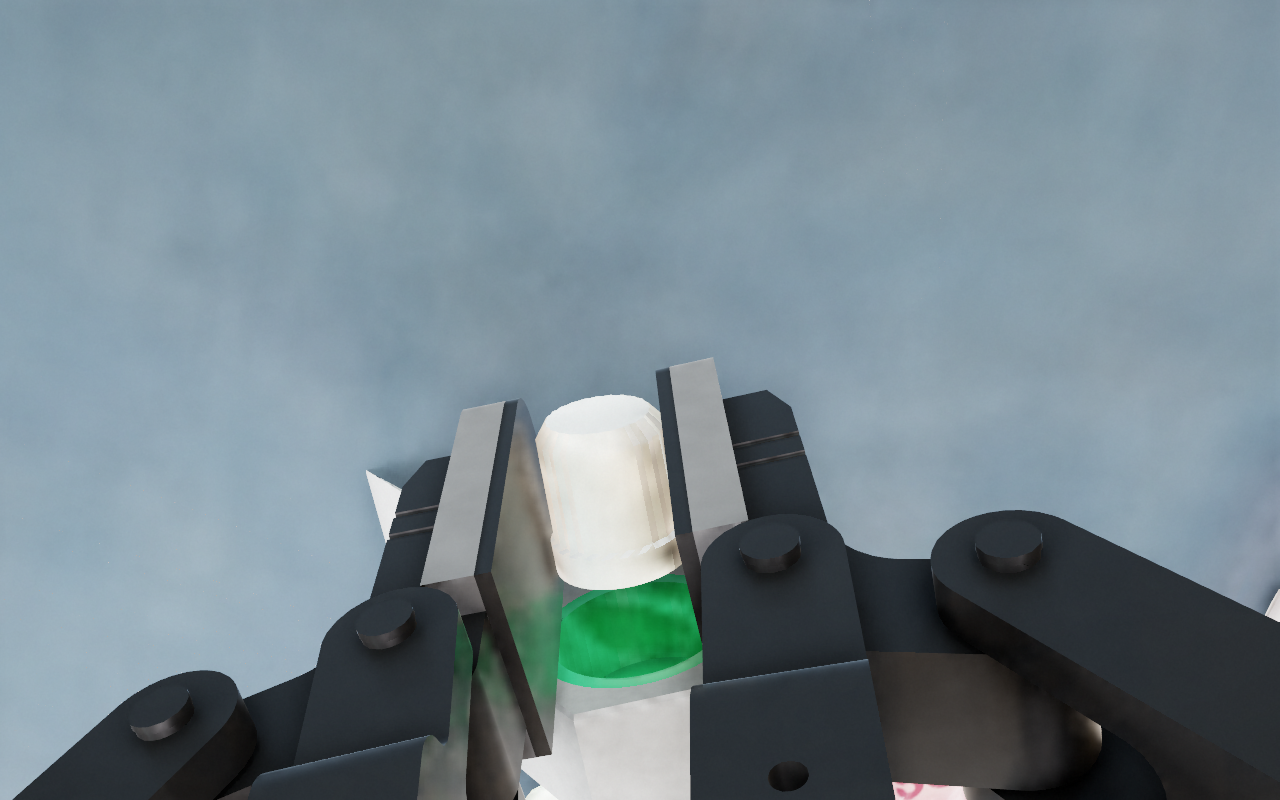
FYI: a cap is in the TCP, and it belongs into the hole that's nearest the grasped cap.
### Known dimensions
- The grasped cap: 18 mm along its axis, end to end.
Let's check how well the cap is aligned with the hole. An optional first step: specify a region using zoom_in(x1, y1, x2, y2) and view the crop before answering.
zoom_in(400, 320, 880, 800)
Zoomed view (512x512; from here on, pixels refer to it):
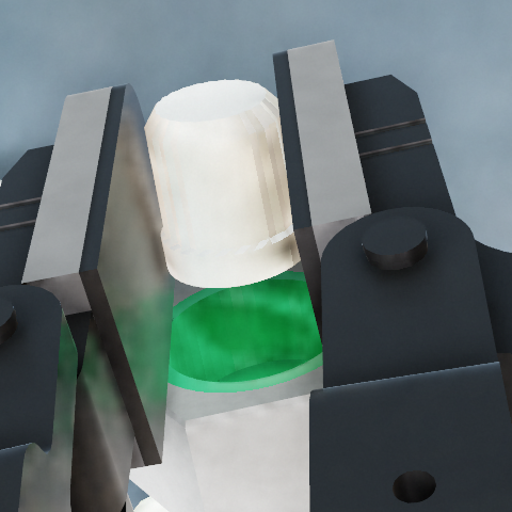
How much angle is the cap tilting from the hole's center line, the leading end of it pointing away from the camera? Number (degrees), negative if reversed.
-1
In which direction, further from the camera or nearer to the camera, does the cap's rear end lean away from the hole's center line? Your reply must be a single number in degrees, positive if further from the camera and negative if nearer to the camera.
1
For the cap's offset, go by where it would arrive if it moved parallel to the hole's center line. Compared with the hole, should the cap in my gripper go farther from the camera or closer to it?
It should go closer to the camera.
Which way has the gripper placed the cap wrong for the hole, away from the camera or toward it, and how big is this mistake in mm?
Away from the camera, 4 mm.
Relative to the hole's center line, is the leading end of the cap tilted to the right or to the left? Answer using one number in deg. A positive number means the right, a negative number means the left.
-1
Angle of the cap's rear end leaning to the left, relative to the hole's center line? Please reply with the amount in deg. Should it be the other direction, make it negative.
-1
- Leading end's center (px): (240, 251)
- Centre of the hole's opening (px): (253, 328)
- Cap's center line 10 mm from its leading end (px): (224, 167)
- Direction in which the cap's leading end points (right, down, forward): [0.17, 0.93, 0.34]
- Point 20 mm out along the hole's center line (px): (218, 159)
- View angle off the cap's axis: 64°
